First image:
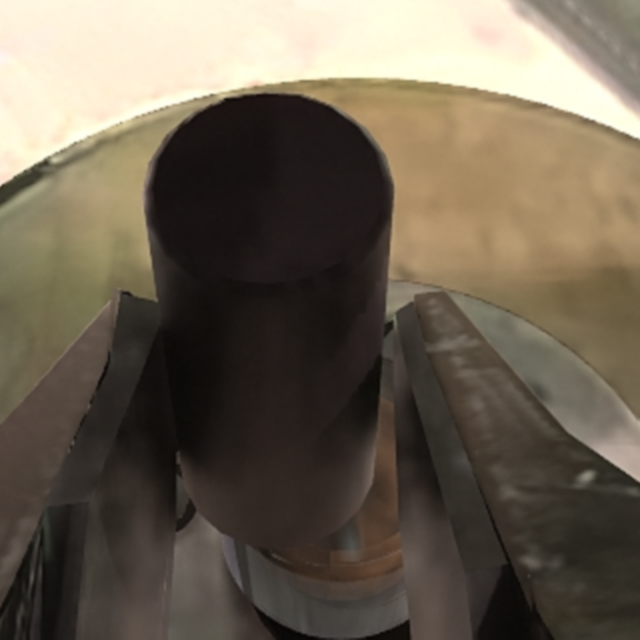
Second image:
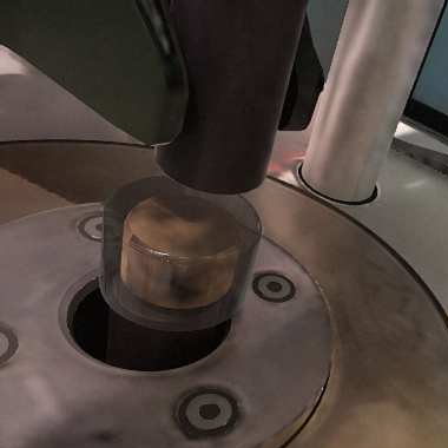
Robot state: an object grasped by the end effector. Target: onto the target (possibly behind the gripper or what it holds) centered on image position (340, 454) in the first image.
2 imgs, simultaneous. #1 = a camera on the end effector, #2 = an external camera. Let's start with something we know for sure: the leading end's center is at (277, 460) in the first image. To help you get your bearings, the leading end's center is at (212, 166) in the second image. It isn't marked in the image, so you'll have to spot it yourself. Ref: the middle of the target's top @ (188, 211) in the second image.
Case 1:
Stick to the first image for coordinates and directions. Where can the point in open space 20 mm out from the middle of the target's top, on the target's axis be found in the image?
(344, 353)
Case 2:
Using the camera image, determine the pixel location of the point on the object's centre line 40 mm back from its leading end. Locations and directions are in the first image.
(269, 222)
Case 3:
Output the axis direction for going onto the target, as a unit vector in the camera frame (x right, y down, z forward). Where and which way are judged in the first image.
[0.04, 0.58, 0.82]
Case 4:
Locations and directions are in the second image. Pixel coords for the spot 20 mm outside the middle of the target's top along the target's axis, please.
(205, 106)
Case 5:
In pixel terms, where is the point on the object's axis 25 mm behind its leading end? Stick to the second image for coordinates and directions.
(236, 27)
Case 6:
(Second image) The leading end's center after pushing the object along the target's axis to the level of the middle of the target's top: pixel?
(207, 193)
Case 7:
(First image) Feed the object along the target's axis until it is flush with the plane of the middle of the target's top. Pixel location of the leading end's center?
(278, 487)
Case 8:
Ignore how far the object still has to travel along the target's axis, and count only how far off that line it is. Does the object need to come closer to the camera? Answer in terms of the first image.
No.
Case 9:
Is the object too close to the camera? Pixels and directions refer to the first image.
Yes.
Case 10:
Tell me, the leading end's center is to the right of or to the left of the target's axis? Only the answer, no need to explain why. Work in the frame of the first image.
left
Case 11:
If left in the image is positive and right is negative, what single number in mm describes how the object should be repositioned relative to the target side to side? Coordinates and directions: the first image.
-5.9 mm
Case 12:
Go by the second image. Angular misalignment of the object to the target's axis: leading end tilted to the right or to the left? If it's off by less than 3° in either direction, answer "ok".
ok
